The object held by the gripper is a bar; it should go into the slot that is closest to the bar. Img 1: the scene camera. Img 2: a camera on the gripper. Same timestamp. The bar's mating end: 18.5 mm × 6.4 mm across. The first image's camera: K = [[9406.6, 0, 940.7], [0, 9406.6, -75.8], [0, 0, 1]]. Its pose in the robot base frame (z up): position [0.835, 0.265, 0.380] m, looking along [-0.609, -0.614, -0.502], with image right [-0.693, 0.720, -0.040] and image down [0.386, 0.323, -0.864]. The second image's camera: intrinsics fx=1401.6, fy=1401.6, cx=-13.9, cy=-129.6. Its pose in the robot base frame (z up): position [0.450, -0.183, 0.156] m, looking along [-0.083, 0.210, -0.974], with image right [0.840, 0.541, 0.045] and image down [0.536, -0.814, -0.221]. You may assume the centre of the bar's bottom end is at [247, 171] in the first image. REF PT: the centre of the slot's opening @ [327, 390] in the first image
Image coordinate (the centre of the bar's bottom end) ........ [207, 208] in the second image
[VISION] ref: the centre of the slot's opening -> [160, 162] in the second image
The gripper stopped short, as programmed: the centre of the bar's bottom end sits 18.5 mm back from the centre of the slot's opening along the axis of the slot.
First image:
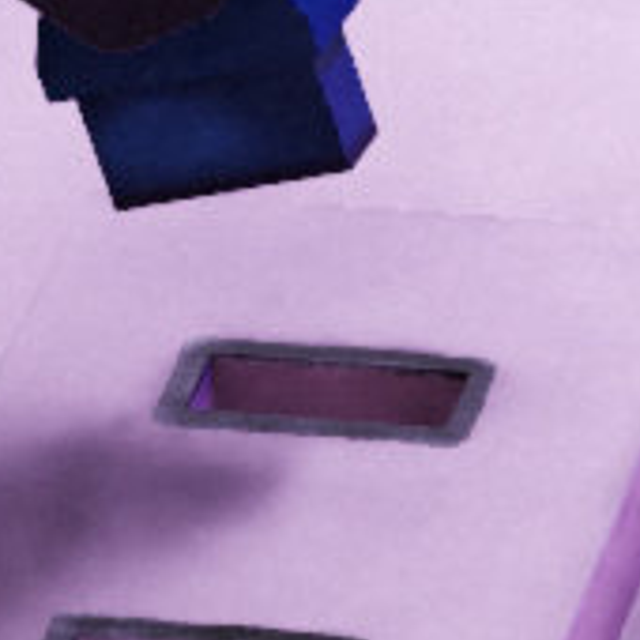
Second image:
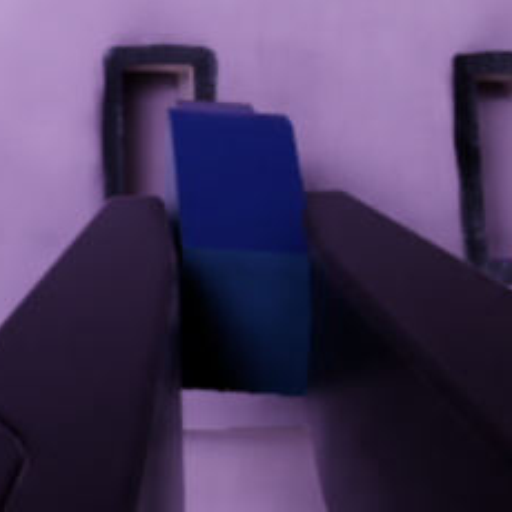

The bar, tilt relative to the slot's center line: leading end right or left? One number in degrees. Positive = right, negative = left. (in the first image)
14

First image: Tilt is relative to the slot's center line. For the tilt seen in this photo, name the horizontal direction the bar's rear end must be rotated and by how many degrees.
Right, 14°

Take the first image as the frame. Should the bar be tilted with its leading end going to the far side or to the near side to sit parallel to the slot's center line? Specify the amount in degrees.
11 degrees to the far side

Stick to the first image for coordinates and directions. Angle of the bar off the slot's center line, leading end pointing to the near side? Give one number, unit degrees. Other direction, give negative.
11

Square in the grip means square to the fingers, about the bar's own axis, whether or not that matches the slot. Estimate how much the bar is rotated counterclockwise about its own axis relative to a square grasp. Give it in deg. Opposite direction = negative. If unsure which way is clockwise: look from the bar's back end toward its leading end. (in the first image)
-6

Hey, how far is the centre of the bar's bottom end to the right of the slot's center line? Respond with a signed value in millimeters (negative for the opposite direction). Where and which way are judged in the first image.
-4.3

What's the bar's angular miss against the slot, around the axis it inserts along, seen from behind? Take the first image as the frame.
3 degrees clockwise
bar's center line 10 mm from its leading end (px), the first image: [202, 45]
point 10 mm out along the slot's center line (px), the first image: [317, 271]
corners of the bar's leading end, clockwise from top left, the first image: [145, 172], [379, 131], [351, 171], [115, 212]
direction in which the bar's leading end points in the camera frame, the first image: [0.29, 0.89, 0.34]
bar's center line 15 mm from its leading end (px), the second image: [226, 268]
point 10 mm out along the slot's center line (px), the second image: [178, 159]
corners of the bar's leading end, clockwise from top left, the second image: [175, 99], [251, 104], [238, 317], [163, 311]
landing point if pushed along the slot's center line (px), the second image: [169, 206]
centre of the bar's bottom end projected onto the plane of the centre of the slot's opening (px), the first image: [267, 392]

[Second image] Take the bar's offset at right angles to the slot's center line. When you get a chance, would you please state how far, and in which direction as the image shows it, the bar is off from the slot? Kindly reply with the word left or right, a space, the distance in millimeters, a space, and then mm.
right 0.8 mm

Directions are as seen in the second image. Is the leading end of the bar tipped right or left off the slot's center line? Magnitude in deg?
6 degrees right
